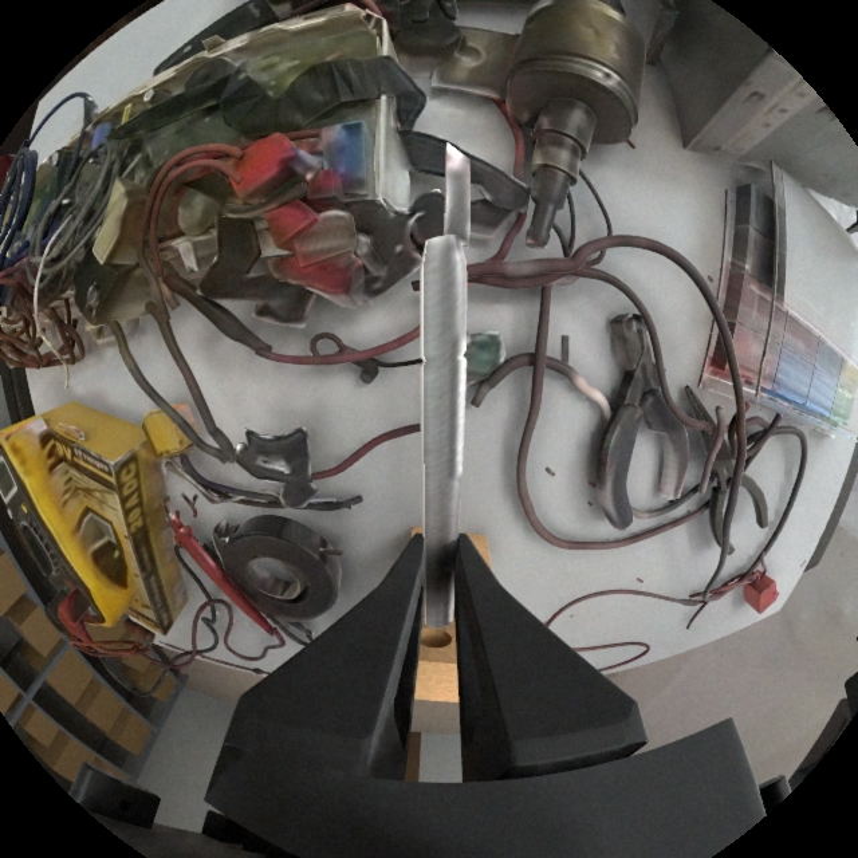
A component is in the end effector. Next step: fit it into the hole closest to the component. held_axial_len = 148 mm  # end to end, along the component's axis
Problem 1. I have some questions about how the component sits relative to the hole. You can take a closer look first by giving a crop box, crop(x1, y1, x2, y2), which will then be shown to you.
crop(370, 520, 520, 670)
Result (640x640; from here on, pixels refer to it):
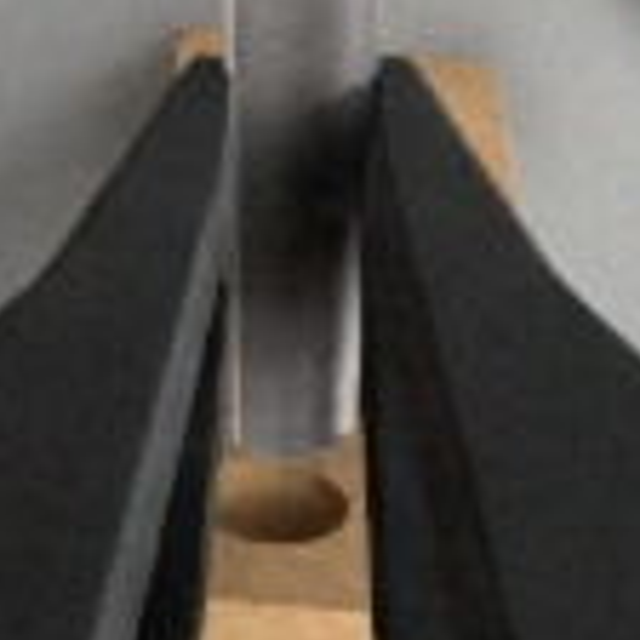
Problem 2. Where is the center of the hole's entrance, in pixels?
(268, 500)
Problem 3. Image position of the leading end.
(288, 443)
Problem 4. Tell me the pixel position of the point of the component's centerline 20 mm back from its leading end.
(291, 311)
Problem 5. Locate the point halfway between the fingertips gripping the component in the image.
(300, 118)
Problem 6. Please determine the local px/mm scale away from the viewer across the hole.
8.4
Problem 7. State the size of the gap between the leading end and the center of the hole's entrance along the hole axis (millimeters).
6.5 mm
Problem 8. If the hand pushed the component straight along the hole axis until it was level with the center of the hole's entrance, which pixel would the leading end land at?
(276, 484)
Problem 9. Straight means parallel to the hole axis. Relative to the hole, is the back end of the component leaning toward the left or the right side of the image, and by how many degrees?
Toward the left side, 7 degrees
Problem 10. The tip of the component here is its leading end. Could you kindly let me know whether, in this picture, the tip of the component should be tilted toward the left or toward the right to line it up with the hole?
The tip should be tilted toward the left.
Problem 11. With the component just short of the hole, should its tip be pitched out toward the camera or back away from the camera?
Out toward the camera
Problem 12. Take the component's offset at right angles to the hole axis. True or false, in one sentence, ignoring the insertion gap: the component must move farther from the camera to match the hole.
False, it must not move farther from the camera.
